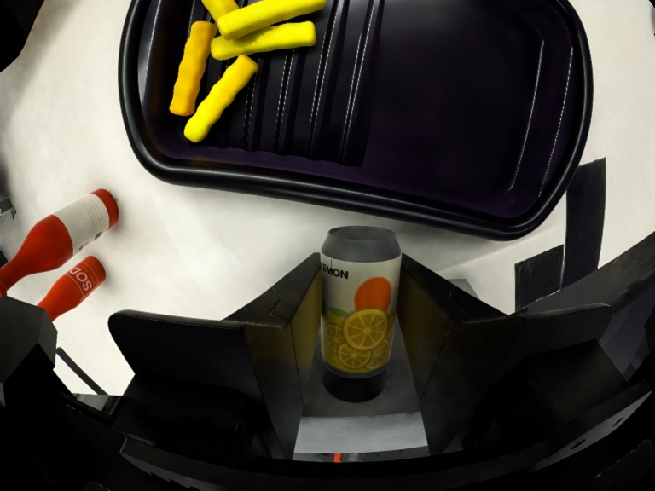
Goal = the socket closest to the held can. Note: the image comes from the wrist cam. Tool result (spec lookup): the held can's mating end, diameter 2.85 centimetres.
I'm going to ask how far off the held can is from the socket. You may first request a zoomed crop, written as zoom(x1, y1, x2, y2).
zoom(230, 150, 540, 460)
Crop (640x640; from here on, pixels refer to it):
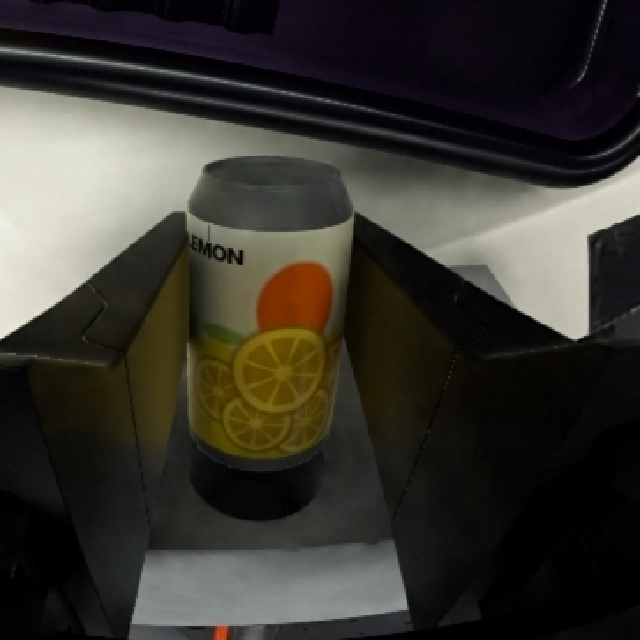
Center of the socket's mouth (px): (257, 463)
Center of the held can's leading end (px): (259, 428)
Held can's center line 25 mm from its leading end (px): (265, 319)
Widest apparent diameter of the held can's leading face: 140 px
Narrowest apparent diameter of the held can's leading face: 84 px
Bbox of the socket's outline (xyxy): [187, 412, 325, 521]
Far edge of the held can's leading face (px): (264, 390)
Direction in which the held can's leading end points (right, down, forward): [0.00, 0.97, 0.25]
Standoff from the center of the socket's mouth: 9.6 mm
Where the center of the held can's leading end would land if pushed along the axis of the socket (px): (255, 456)

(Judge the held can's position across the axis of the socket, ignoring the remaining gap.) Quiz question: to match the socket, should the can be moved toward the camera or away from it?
Toward it

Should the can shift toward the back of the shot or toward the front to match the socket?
Toward the front

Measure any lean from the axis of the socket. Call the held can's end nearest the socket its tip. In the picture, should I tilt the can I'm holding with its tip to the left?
Yes

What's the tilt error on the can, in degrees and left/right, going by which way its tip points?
2.2° right

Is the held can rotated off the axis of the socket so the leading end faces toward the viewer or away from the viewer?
Toward

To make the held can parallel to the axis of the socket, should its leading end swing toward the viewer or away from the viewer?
Away
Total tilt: 12.6 deg
